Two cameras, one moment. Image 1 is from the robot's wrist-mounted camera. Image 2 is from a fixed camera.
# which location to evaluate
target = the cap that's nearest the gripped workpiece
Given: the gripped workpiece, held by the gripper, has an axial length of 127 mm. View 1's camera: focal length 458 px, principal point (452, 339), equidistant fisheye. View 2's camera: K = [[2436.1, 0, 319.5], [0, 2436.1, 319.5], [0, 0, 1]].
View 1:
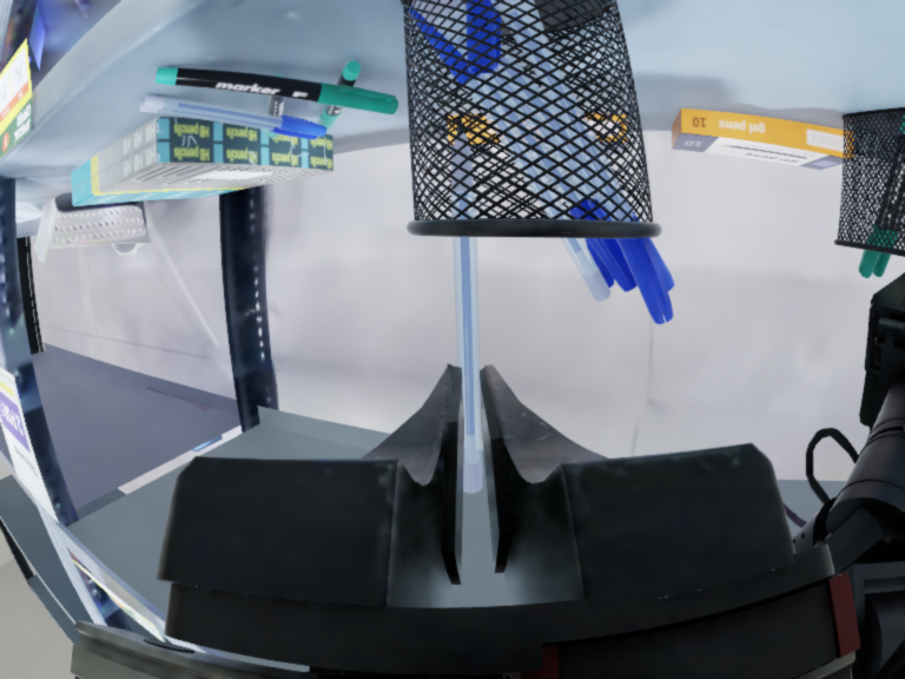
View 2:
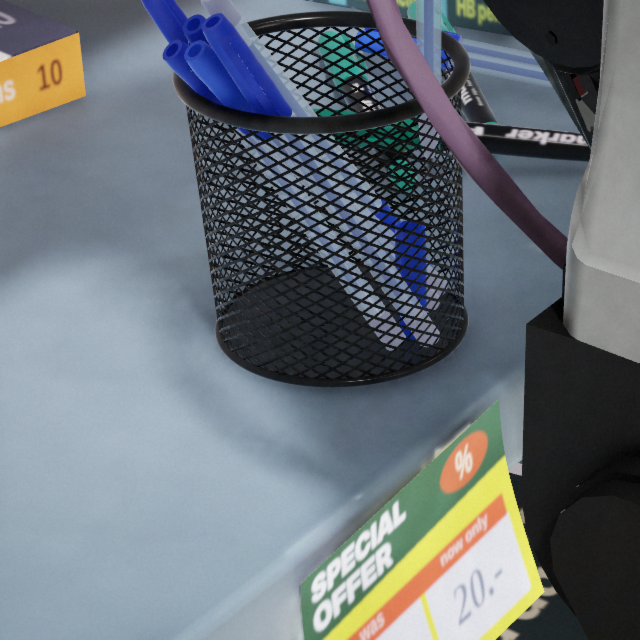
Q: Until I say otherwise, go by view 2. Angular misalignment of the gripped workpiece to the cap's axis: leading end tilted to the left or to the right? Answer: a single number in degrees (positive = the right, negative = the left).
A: -1
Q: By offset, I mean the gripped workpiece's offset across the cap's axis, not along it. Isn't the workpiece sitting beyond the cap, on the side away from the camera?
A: Yes
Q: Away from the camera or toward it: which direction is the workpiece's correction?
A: Toward the camera.
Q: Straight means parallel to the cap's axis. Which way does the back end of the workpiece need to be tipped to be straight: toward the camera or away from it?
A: The back end needs to be tipped away from the camera.
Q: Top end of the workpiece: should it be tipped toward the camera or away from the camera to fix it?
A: away
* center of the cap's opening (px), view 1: (482, 70)
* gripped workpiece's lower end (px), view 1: (460, 117)
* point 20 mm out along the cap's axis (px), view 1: (484, 127)
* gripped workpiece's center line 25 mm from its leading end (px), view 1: (463, 192)
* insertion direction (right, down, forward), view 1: [-0.02, -0.96, -0.26]
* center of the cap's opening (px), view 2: (410, 225)
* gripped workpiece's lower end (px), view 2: (429, 173)
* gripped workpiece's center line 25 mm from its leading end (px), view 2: (429, 101)
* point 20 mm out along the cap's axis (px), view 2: (408, 168)
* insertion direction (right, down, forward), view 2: [0.05, 0.88, 0.47]
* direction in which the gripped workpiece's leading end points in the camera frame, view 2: [0.03, 0.86, 0.51]
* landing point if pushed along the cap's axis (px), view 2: (430, 219)
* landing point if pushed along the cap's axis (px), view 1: (458, 69)
